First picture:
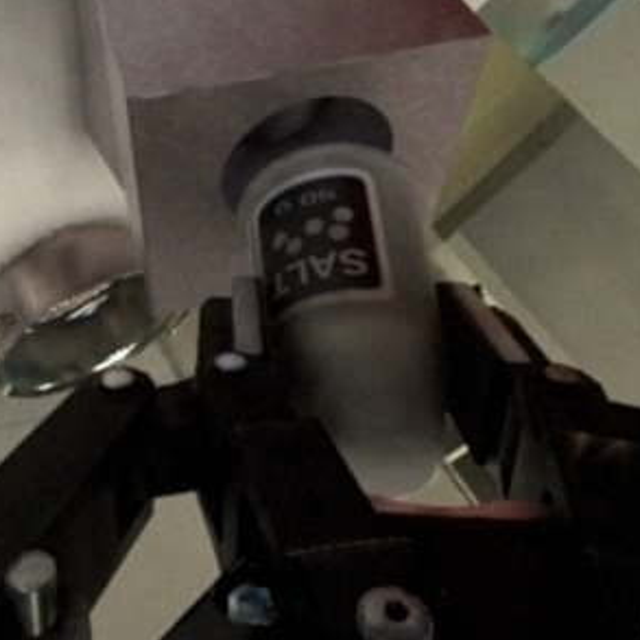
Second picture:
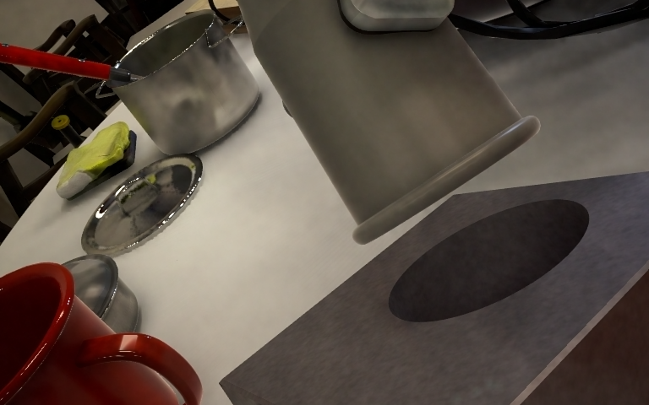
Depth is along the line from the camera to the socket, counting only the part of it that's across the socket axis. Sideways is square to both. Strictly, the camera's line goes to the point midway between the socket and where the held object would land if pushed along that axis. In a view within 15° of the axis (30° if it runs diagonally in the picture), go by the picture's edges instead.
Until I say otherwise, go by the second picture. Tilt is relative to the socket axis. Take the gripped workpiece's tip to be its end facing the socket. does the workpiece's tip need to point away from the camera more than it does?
yes

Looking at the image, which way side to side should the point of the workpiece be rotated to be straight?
Left

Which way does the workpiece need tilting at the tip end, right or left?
Left

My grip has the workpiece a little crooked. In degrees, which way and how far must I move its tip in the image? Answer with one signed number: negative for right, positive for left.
5°
